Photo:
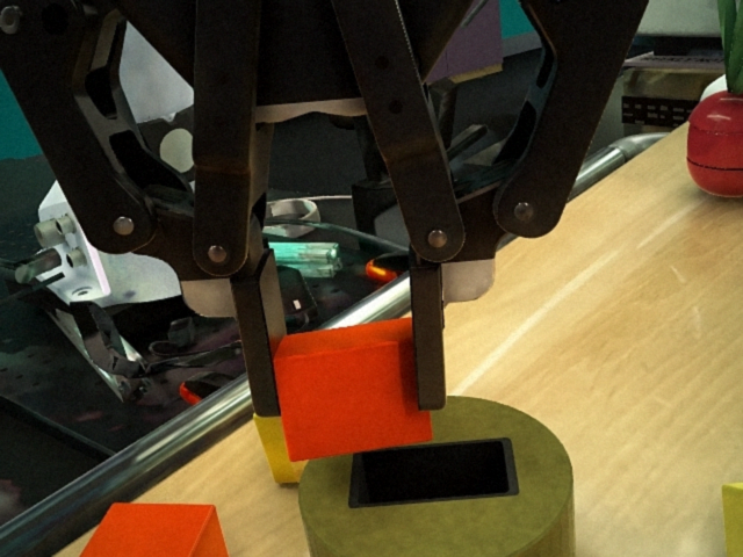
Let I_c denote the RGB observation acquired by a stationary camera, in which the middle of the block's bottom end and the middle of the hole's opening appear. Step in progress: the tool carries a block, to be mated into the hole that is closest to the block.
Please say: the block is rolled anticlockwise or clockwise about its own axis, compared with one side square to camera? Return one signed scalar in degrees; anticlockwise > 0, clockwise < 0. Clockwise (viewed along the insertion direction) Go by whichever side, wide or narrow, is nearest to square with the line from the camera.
0.0
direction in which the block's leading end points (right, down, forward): [0.12, 0.92, 0.37]
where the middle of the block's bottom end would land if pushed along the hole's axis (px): [365, 468]
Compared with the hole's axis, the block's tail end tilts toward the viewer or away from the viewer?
away
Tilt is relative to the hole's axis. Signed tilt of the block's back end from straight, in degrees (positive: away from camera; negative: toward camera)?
+2.9°
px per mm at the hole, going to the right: 3.8
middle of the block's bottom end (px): [359, 433]
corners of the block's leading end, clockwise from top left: [289, 424], [423, 404], [435, 441], [289, 464]
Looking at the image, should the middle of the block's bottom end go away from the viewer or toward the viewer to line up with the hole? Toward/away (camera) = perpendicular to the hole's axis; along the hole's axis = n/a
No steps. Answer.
toward
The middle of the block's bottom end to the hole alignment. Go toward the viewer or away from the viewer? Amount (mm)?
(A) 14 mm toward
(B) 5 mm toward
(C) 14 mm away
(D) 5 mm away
B
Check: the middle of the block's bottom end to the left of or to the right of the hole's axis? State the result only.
left
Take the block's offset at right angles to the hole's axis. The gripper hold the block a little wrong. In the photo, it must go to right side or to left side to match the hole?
Right side
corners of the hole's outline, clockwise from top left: [361, 452], [501, 440], [511, 492], [357, 504]
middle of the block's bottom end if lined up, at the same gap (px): [427, 435]
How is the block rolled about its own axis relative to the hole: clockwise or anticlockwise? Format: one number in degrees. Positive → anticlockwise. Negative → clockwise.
+7.9
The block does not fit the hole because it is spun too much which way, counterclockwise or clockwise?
counterclockwise
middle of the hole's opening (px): [432, 471]
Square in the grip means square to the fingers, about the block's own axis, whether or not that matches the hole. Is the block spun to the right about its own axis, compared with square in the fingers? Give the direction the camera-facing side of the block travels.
yes
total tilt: 3.1°
